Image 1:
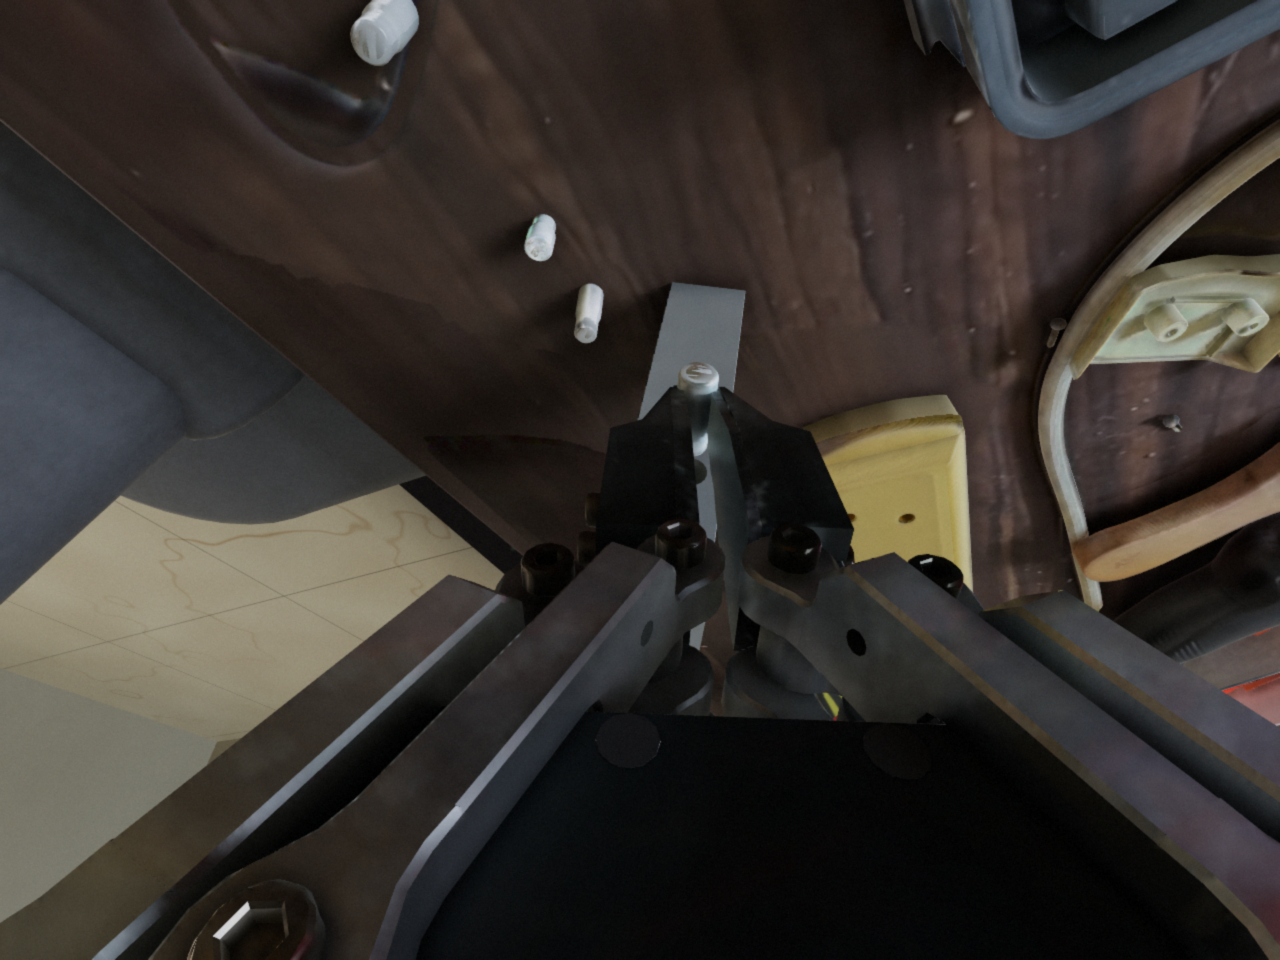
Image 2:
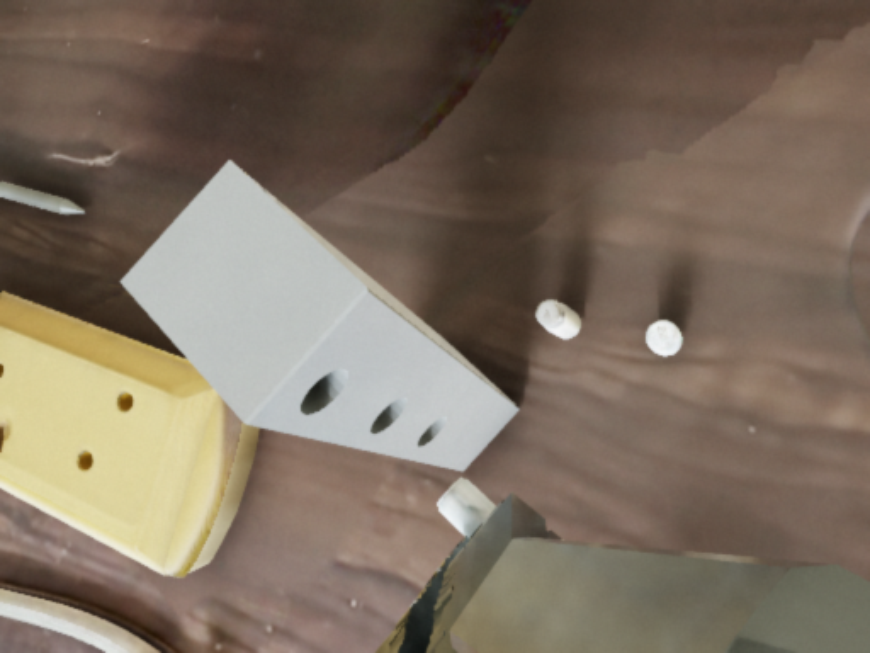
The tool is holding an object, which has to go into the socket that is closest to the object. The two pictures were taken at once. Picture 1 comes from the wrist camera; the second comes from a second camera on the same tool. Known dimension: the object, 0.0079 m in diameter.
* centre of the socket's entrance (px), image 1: [689, 471]
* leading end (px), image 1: [691, 446]
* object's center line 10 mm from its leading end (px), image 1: [695, 410]
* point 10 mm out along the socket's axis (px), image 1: [692, 444]
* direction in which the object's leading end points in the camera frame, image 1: [-0.02, 0.70, 0.71]
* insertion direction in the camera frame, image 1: [-0.02, 0.63, 0.77]
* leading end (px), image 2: [449, 491]
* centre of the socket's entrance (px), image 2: [389, 415]
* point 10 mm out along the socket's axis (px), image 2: [426, 453]
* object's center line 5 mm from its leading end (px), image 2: [472, 513]
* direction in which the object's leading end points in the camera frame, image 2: [-0.72, -0.64, 0.27]
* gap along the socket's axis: 19.7 mm
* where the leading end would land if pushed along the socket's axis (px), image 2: [369, 409]
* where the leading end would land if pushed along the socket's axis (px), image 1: [684, 502]

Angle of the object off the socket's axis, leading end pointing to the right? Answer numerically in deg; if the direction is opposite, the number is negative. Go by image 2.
-2

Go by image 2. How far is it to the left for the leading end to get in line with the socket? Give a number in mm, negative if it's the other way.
-1.7

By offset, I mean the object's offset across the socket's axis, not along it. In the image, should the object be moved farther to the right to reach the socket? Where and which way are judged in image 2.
Yes

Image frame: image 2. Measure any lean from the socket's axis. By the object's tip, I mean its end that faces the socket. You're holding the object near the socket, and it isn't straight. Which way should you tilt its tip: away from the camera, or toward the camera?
away

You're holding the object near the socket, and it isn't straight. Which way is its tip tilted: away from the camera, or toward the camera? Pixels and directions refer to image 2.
toward

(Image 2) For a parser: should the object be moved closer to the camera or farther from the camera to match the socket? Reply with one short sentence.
It should be moved farther from the camera.
